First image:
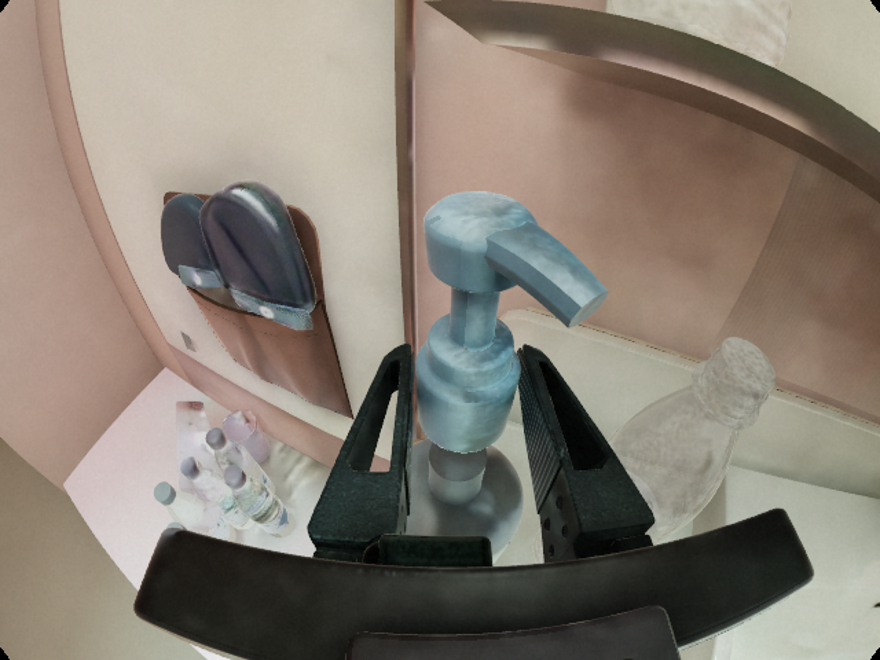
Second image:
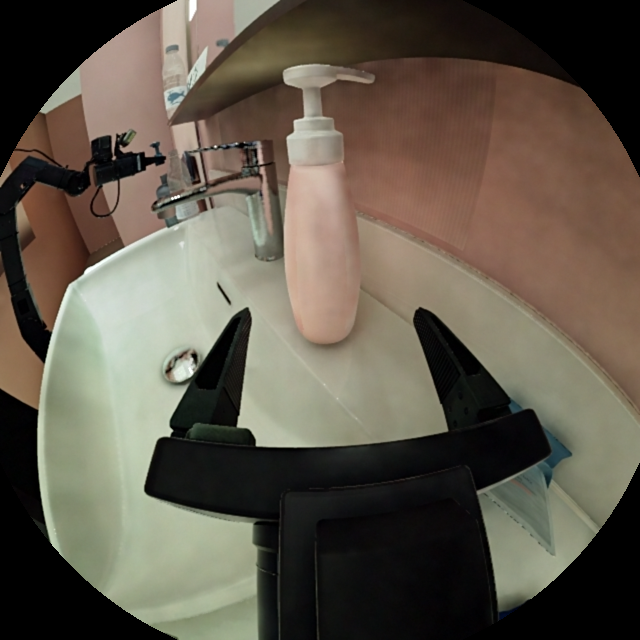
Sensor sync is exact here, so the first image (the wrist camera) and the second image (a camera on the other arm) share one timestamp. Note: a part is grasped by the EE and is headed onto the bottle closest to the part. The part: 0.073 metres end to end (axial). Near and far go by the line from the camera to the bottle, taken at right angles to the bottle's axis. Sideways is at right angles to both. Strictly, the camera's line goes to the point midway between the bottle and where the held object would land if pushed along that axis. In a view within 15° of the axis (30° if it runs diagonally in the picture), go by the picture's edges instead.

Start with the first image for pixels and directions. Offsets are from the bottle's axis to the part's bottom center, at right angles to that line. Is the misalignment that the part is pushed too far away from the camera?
No

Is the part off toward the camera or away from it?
toward
